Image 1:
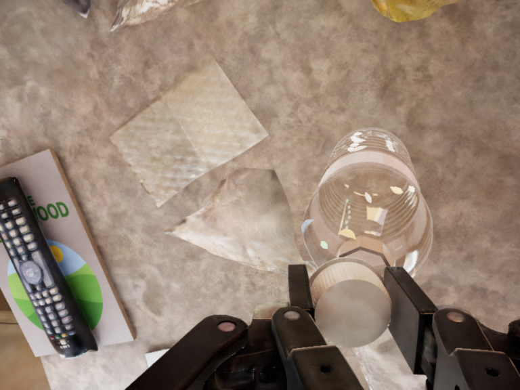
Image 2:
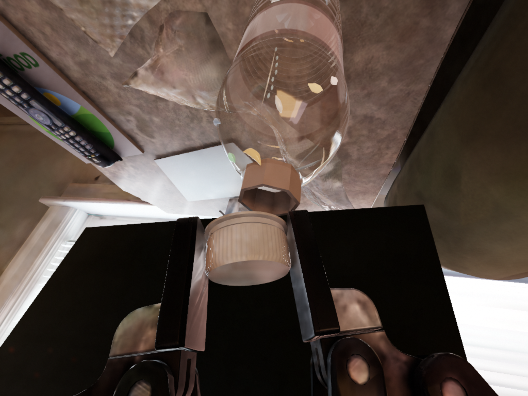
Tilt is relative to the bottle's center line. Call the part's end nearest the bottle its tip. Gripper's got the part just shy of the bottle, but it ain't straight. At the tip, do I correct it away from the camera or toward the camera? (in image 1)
Toward

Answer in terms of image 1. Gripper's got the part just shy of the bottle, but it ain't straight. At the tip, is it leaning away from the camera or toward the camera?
Away

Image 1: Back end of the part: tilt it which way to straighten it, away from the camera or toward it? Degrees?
Away from the camera, 5°

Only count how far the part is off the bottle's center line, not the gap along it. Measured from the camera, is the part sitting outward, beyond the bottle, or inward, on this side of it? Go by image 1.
Outward

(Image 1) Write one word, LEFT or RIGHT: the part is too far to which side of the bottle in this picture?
LEFT

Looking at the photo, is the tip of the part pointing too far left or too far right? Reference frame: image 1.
It's pointing too far left.

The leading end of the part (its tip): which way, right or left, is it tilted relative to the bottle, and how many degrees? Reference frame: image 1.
Left, 13°

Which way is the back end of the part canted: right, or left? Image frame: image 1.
It's canted right.
